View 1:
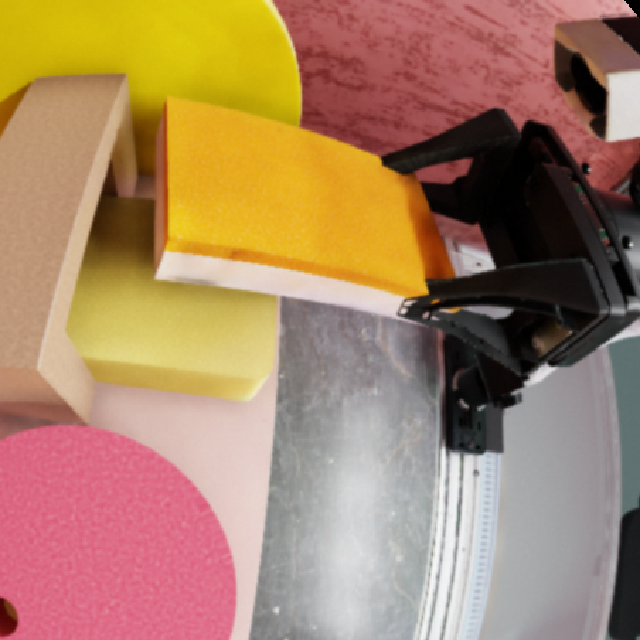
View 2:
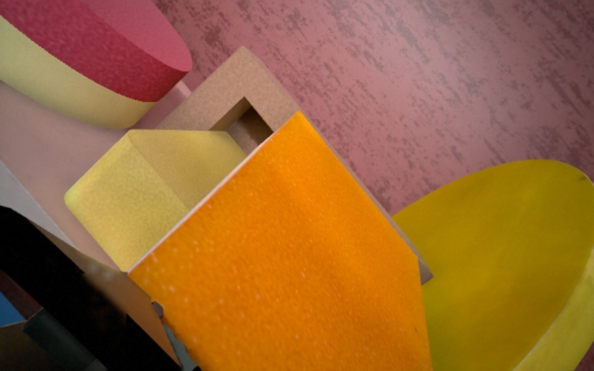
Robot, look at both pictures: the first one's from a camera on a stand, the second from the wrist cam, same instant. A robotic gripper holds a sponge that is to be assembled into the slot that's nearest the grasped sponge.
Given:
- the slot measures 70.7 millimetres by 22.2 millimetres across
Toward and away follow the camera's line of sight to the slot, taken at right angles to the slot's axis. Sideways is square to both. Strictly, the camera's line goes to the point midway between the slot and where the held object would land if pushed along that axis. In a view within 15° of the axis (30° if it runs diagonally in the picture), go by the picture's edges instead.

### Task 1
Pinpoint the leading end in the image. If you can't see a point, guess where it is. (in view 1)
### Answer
(160, 175)
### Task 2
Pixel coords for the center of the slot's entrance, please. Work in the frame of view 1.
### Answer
(95, 250)
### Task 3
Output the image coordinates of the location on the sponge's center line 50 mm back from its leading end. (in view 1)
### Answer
(297, 204)
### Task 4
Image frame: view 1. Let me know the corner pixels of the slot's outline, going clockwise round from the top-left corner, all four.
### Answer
(111, 156), (117, 196), (81, 358), (64, 330)
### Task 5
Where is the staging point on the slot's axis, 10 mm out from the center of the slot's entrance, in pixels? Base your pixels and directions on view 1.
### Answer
(124, 251)
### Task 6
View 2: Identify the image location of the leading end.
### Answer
(338, 202)
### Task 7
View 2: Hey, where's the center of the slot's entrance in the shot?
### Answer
(278, 177)
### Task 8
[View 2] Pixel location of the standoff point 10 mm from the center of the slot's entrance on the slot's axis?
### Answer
(274, 180)
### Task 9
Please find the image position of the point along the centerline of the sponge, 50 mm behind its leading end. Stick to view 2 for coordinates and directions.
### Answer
(313, 287)
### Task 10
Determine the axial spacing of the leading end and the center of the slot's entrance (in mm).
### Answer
19.6 mm
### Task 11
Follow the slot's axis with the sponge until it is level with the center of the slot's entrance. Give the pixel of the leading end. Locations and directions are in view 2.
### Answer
(339, 193)
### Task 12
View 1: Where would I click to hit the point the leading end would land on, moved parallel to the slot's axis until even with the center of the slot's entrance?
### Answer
(101, 173)
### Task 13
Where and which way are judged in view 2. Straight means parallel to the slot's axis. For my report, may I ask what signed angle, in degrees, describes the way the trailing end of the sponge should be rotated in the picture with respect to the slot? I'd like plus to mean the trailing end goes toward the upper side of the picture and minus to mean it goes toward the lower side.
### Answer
+14°
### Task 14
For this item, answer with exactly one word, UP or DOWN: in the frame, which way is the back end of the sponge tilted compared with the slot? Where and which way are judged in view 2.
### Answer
DOWN
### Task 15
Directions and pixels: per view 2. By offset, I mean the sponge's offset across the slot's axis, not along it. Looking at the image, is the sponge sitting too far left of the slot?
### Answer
No
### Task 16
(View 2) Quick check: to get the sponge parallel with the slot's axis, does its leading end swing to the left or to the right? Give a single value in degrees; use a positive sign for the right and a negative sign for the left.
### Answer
-6
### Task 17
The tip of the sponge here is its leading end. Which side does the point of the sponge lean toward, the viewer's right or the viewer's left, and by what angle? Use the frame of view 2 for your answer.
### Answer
The viewer's right, 6°
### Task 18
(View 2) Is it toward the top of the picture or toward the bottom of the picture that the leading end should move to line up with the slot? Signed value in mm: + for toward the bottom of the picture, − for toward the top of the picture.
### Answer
-6.2
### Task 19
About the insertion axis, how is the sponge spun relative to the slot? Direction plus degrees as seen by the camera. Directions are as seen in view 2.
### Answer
CW 2°
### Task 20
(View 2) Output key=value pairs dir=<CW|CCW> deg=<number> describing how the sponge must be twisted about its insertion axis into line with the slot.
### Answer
dir=CCW deg=2
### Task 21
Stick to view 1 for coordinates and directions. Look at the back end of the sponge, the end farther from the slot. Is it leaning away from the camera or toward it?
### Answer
Away
